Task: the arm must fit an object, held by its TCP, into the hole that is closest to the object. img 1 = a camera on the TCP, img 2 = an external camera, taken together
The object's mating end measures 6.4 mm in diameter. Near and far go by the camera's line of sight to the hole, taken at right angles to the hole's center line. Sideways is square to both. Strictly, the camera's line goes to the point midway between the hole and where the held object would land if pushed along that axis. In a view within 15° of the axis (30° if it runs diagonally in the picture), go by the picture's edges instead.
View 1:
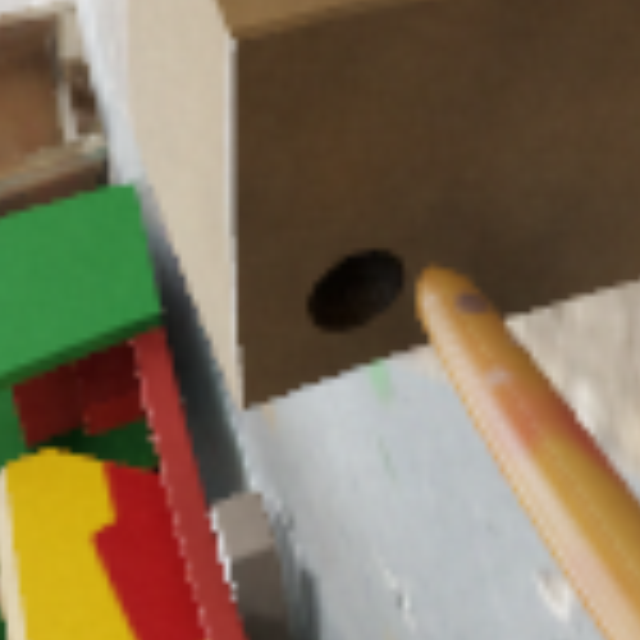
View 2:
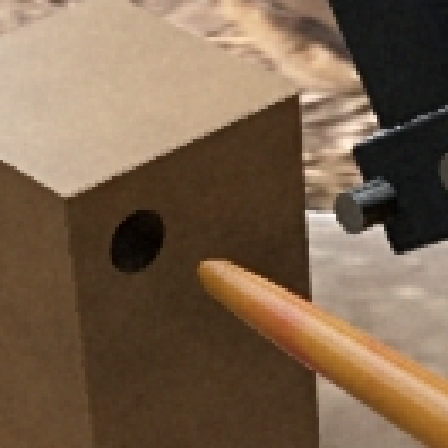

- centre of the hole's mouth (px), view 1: (356, 291)
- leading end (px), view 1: (430, 276)
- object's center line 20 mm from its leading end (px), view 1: (549, 459)
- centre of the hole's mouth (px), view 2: (137, 241)
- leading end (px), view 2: (203, 268)
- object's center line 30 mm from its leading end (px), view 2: (369, 372)
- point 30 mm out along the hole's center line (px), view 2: (296, 336)
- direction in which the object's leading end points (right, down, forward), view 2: [-0.68, -0.42, 0.60]
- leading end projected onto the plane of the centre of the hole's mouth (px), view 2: (174, 251)
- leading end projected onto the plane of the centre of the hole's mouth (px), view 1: (405, 228)
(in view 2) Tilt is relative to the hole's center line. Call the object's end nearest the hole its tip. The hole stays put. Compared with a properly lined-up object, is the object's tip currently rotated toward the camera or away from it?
The tip is rotated 3° toward the camera.
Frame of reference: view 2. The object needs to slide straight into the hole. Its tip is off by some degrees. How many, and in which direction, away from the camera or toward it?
3 degrees, toward the camera.
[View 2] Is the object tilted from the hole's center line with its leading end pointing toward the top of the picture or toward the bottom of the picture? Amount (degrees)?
up, 1°
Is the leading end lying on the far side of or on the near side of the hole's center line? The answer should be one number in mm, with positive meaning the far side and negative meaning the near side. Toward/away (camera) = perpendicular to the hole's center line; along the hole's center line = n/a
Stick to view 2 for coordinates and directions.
6.6
